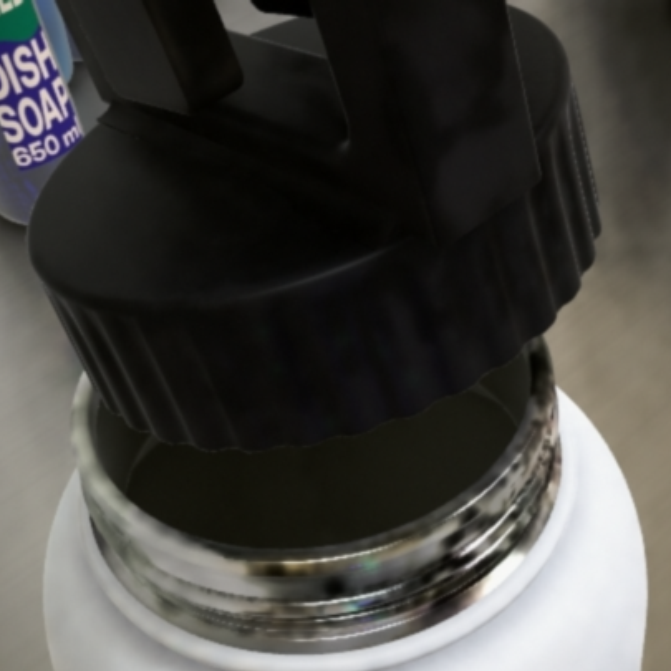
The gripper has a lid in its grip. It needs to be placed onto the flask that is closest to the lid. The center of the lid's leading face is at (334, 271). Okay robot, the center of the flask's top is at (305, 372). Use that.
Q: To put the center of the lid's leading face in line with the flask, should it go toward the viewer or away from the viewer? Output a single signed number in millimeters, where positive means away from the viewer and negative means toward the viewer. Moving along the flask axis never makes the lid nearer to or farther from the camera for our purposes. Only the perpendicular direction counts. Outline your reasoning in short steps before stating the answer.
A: Lower end at (334, 271), flask at (305, 372)
Gap along the axis ≈ 8.2 mm
Pushed straight on, it lands at (340, 319)
Its miss has a component of 46.9 px away from the viewer
Scale that way ≈ 4.89 px/mm
Offset = 46.9 / 4.89 = 9.6 mm
So: -9.6
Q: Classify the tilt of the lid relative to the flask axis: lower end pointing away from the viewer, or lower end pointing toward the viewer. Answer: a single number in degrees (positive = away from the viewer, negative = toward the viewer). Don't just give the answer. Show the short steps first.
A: If it were straight, the lid would be seen about 53° from end-on
It's seen about 57° from end-on
Its upper end leans 57 - 53 = 4° away from the viewer, so its lower end points toward the viewer
So: -4
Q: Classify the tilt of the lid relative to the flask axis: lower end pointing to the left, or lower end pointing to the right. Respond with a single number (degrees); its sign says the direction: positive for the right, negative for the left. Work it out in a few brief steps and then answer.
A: Lower end at (334, 271)
30 mm back along its center line: (254, 68)
If it were straight, that would be at (305, 62)
The difference has a component of 50.8 px to the left
At about 8.69 px/mm, that's 50.8 / 8.69 = 5.8 mm
Its upper end leans asin(5.8 / 30) = 11° that way, so its lower end points to the right
So: 11
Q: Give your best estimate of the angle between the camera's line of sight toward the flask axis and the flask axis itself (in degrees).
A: 48
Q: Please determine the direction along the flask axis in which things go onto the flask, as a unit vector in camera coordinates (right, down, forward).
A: [0.14, 0.74, 0.65]
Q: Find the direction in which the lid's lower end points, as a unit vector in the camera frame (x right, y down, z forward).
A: [0.34, 0.74, 0.58]
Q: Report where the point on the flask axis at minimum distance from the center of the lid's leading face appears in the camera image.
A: (296, 323)
